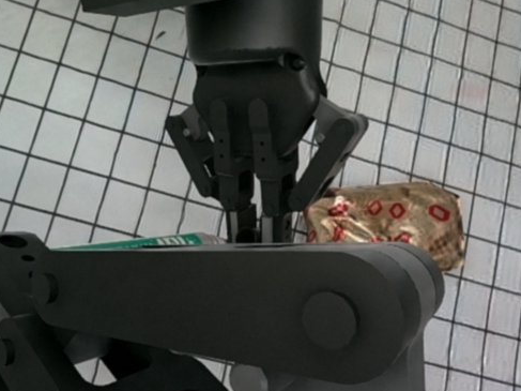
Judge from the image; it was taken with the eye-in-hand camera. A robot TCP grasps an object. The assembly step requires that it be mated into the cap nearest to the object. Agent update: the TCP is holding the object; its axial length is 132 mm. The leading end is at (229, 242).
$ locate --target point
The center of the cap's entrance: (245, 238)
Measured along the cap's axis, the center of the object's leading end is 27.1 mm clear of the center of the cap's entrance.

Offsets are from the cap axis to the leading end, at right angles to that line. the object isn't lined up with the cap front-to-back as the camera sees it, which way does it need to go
back, away from the camera
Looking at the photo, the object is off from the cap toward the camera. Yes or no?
Yes
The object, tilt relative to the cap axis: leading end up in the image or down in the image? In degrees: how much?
Can't tell exactly from this view: somewhere between 35° up and 13° down. I'd look again from closer, or from another side.
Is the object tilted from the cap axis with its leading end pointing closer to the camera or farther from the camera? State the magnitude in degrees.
Unclear from this view: probably between 5° closer and 42° farther. I'd look again from closer, or from another side.
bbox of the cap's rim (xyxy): [236, 228, 254, 248]
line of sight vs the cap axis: 30°
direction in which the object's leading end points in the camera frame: [0.51, -0.05, 0.86]
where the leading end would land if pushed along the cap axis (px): (252, 246)
